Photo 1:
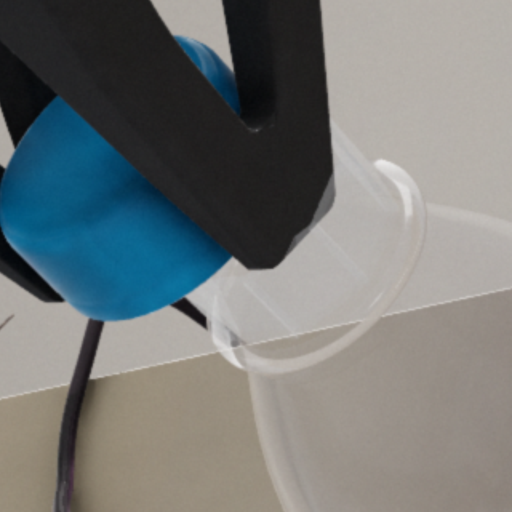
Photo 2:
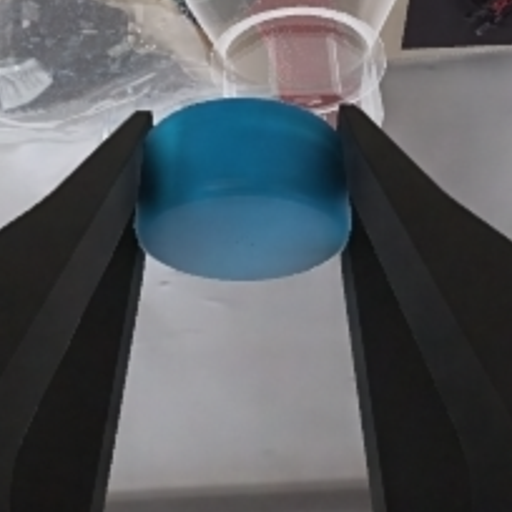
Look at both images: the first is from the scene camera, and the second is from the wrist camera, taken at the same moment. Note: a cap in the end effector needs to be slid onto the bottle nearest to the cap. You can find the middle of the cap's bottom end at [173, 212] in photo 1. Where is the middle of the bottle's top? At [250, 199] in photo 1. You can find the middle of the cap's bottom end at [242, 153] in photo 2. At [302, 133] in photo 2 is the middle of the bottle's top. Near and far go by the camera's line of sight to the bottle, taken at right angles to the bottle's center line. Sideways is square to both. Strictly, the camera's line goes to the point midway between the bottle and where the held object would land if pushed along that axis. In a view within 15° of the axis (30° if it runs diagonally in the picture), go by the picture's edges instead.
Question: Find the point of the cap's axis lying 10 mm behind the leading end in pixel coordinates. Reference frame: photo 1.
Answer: [121, 158]
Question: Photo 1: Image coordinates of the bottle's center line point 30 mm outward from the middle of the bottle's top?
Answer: [89, 31]
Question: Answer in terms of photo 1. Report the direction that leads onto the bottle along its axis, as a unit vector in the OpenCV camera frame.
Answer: [0.59, 0.57, 0.57]
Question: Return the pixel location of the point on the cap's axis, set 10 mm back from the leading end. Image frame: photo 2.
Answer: [242, 213]
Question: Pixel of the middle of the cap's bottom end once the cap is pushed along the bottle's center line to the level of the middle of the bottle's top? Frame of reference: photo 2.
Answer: [242, 141]
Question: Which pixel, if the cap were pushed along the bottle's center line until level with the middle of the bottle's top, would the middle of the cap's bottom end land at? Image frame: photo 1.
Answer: [183, 222]
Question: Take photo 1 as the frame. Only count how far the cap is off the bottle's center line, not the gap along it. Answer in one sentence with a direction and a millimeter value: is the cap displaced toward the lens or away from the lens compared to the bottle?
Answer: It is displaced 6.7 mm away from the lens.
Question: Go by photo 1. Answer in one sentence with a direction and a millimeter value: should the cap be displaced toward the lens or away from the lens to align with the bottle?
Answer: It should be displaced 6.7 mm toward the lens.
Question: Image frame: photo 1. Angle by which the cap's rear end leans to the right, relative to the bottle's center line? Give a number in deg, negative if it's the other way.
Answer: 1.2
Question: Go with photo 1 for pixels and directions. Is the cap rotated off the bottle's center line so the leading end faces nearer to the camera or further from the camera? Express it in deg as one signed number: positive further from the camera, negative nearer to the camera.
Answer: -1.0
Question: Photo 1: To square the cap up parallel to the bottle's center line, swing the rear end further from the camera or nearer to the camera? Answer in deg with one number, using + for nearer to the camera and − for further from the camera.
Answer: 1.0
